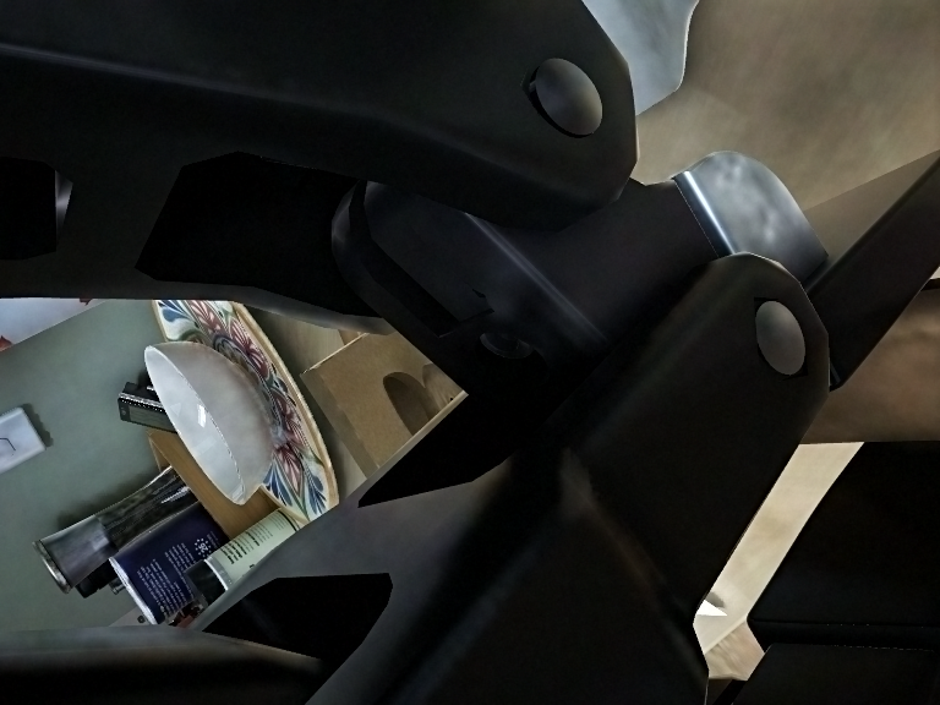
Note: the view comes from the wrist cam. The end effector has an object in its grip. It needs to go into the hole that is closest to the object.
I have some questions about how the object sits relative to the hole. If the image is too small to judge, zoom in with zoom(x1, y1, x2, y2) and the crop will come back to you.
zoom(340, 340, 500, 500)
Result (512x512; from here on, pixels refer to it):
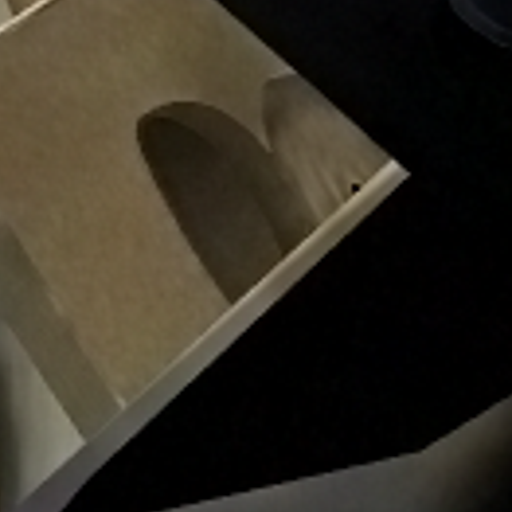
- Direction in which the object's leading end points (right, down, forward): [-0.31, 0.08, 0.95]
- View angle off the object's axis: 16°
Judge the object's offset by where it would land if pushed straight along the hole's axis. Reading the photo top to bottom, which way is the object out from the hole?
Toward the top
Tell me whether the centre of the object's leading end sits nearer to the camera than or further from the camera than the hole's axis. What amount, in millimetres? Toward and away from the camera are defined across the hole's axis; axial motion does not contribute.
1 mm nearer
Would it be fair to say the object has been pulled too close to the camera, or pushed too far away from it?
pulled
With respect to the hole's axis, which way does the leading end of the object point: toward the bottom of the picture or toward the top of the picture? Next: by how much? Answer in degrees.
3° up
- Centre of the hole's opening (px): (245, 220)
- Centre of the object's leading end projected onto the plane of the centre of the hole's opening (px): (231, 215)
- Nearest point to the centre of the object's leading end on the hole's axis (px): (355, 190)
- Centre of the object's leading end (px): (341, 185)
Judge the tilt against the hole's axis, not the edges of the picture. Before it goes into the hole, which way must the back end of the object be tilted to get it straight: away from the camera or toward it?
The back end must be tilted 13° away from the camera.
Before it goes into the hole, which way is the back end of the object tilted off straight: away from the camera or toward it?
The back end is tilted 13° toward the camera.
